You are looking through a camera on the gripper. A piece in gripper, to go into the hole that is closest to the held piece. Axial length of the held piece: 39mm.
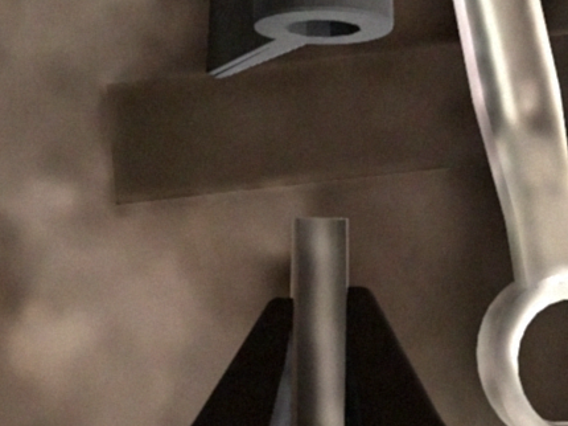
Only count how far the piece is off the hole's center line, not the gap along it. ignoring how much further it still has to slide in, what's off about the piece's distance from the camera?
it's too far
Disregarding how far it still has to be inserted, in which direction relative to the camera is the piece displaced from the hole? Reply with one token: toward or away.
away
